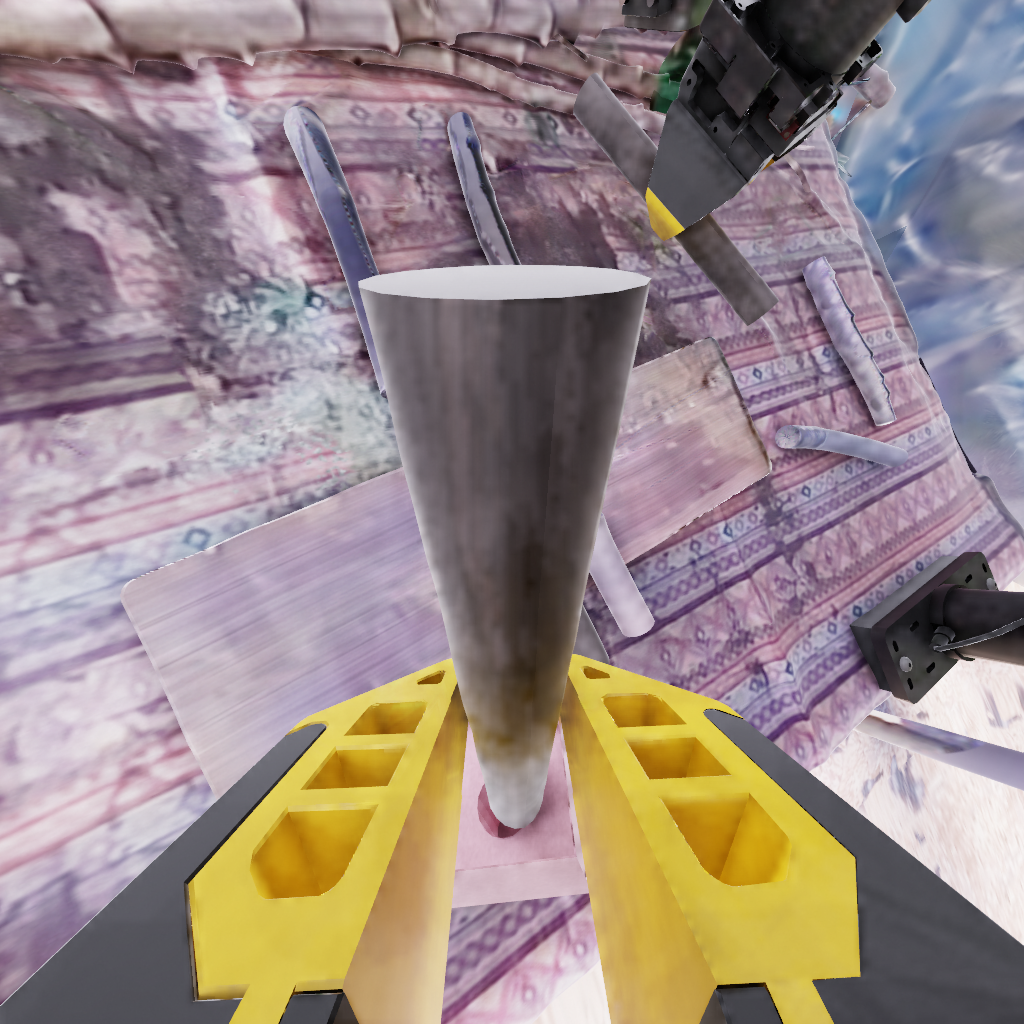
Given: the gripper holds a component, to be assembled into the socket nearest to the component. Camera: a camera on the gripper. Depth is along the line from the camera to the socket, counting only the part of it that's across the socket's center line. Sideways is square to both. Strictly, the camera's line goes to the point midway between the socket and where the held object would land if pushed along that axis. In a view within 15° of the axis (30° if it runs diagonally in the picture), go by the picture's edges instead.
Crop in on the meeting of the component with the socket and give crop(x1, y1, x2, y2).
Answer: crop(370, 620, 660, 910)
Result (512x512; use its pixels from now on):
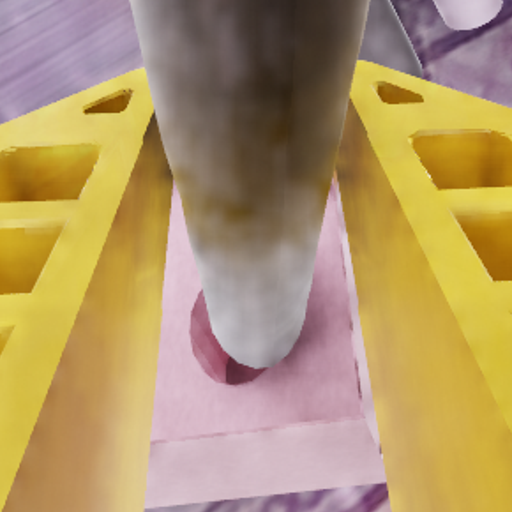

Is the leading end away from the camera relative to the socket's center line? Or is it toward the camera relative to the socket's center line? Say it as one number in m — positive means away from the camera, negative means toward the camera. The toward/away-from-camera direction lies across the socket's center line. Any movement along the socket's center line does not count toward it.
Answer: -0.0034

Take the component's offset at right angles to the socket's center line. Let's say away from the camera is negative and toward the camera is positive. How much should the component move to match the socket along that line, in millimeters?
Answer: -3.4 mm

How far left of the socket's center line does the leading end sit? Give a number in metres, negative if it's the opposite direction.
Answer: -0.0052

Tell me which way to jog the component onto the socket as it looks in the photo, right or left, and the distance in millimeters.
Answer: Left, 5.2 millimeters

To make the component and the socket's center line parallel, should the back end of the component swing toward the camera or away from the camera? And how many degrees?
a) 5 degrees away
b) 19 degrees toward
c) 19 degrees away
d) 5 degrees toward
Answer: c

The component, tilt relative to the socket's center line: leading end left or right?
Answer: Left

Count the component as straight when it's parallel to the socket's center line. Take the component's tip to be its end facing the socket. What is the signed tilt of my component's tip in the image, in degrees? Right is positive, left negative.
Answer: -5°

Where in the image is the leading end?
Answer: [257, 303]

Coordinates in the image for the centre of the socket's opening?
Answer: [237, 319]

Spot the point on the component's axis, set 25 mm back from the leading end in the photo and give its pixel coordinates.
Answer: [256, 274]

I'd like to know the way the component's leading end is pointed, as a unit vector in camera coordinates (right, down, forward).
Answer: [0.01, 0.77, 0.64]

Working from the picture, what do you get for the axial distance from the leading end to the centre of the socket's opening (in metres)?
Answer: 0.0058 m

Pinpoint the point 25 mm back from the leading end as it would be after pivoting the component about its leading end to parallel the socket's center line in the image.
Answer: [226, 244]

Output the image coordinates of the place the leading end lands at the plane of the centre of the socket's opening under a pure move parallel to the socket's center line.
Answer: [263, 315]

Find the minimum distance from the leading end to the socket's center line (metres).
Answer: 0.0062 m
